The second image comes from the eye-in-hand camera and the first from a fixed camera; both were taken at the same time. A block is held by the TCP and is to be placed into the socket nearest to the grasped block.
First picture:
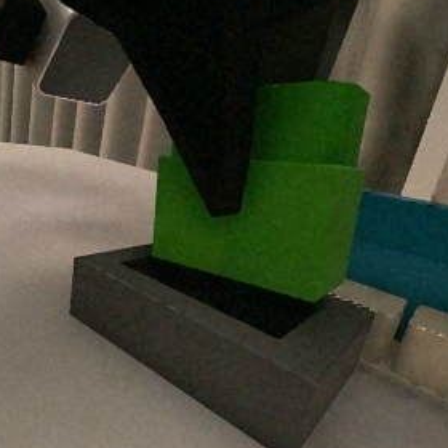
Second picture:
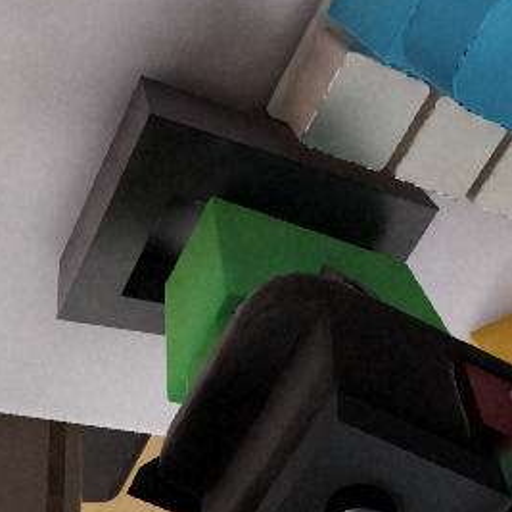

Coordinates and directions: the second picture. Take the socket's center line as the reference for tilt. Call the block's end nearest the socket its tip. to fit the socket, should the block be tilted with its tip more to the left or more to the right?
left

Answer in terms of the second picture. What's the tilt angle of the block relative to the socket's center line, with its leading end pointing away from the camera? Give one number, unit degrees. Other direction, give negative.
5
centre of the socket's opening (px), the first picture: (214, 285)
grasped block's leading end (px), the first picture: (241, 268)
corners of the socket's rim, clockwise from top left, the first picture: (118, 262), (173, 250), (319, 309), (279, 340)
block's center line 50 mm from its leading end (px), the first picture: (260, 121)
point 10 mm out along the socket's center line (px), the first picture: (219, 259)
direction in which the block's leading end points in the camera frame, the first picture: [-0.07, 0.97, 0.24]
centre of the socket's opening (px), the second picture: (255, 270)
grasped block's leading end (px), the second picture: (291, 274)
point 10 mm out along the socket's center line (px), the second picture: (264, 294)
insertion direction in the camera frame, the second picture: [-0.31, -0.44, 0.84]
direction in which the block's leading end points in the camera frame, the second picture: [-0.21, -0.40, 0.89]
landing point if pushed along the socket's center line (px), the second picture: (283, 257)
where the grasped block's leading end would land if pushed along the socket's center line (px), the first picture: (237, 287)
